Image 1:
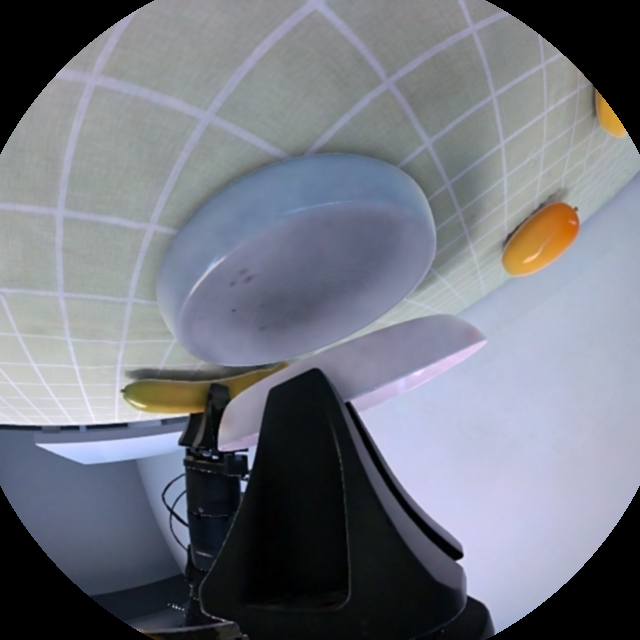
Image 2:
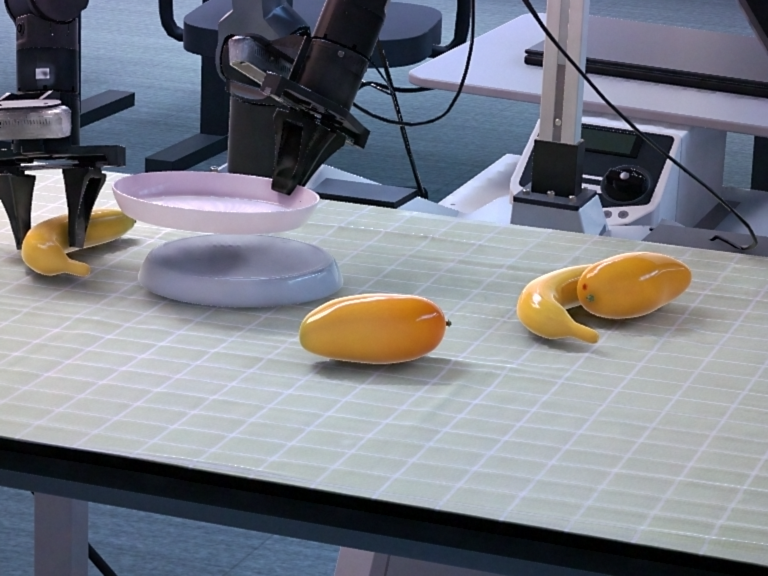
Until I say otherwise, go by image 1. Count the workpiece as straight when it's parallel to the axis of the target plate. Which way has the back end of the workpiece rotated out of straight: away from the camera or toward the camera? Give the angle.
Toward the camera, 3.7°

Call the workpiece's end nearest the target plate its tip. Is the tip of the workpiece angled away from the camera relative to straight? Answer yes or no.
yes

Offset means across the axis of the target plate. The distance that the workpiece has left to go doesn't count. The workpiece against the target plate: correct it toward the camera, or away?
toward the camera

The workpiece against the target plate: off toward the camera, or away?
away
